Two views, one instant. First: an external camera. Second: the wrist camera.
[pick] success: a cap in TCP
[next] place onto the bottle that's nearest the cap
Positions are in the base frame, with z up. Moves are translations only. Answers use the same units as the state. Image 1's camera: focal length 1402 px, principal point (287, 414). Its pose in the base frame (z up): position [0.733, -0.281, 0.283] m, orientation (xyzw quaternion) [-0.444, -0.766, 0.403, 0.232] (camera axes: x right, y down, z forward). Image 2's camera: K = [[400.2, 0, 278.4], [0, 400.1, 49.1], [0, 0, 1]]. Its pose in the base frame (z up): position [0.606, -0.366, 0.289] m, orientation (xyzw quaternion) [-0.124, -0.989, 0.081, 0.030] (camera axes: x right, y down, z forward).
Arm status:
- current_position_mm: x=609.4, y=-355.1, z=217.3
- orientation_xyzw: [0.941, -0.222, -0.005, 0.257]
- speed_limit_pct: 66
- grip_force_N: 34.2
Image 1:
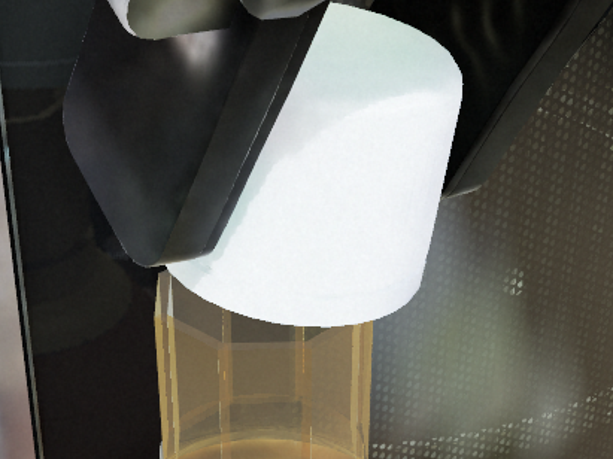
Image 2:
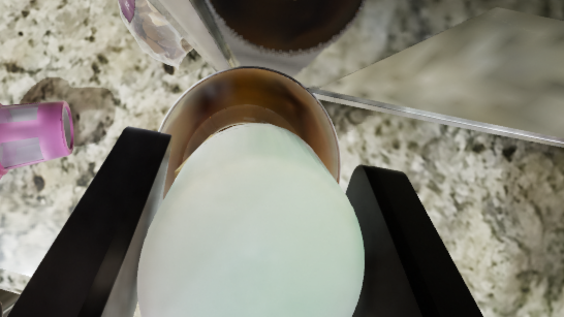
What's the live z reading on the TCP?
217.3
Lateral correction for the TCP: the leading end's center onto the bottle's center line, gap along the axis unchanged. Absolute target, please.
x=612.5, y=-356.9, z=217.3
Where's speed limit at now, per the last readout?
66%
